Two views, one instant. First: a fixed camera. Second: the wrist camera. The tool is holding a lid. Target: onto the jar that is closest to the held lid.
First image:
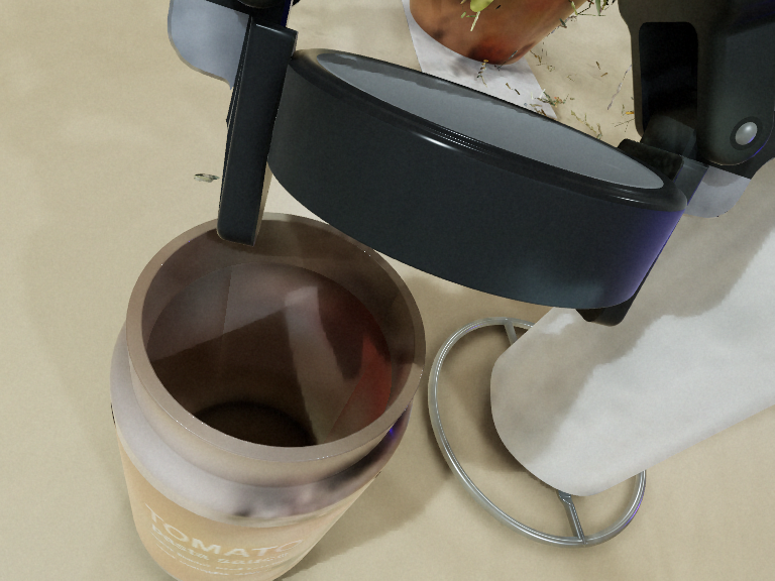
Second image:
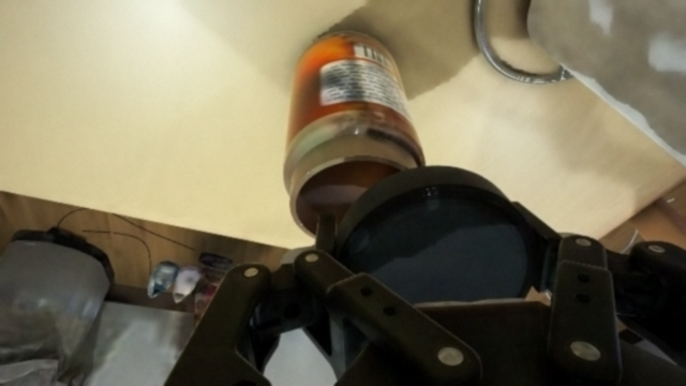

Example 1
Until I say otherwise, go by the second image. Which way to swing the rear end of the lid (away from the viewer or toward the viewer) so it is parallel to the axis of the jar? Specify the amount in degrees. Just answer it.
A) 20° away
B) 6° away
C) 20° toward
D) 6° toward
A
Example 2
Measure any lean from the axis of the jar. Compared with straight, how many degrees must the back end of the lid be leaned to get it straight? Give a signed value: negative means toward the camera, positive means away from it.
+20°
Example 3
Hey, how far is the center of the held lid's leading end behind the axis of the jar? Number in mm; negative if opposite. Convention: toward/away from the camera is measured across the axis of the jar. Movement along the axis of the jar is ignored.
-6.4
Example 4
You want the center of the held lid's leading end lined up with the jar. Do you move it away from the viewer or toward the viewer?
away
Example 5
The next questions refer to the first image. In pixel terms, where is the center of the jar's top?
[290, 316]
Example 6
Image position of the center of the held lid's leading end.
[453, 201]
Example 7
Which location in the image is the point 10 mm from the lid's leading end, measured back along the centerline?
[472, 153]
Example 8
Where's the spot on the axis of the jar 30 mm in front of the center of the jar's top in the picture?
[318, 223]
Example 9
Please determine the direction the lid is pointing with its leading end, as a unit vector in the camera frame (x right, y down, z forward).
[-0.30, 0.83, 0.47]
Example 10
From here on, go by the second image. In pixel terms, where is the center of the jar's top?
[357, 207]
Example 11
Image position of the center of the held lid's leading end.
[425, 251]
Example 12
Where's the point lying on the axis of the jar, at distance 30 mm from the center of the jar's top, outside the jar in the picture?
[362, 258]
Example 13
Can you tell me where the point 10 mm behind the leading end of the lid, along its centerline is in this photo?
[431, 265]
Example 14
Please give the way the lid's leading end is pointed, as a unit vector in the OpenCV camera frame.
[-0.03, -0.42, 0.91]
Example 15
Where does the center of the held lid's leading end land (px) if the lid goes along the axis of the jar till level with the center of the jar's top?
[410, 189]
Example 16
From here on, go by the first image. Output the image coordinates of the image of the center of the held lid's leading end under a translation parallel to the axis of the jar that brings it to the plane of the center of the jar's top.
[396, 303]
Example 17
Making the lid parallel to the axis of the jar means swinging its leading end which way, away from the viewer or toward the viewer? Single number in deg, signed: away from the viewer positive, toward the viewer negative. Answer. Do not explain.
20
